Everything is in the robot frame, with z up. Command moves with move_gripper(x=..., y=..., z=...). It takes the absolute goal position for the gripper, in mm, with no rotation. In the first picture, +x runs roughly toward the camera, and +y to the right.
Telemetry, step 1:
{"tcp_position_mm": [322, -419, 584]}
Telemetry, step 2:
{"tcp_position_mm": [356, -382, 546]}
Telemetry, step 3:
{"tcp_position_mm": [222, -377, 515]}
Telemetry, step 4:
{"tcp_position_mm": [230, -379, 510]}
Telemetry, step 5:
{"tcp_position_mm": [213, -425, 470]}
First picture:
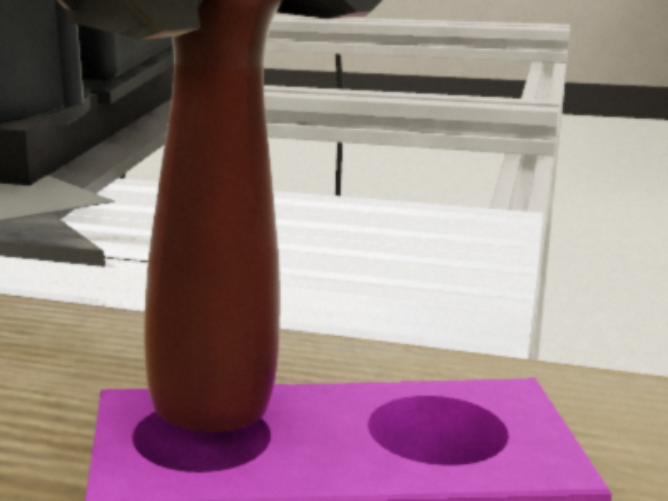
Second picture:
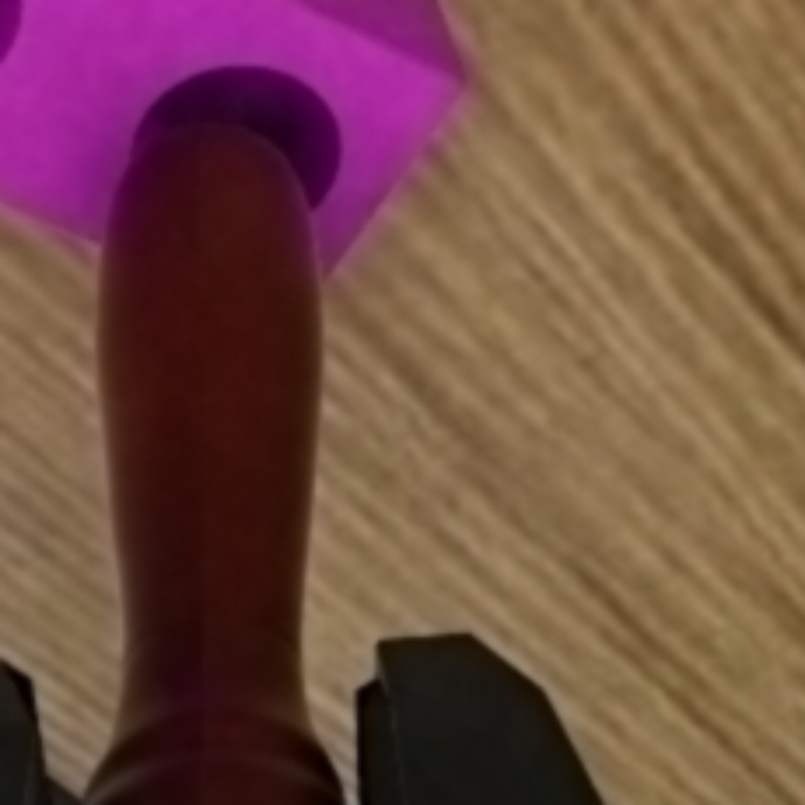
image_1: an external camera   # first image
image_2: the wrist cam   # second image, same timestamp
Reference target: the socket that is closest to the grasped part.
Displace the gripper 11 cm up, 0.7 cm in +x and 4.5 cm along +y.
move_gripper(x=220, y=-380, z=580)
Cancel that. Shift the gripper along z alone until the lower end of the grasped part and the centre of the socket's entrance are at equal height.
move_gripper(x=213, y=-425, z=467)
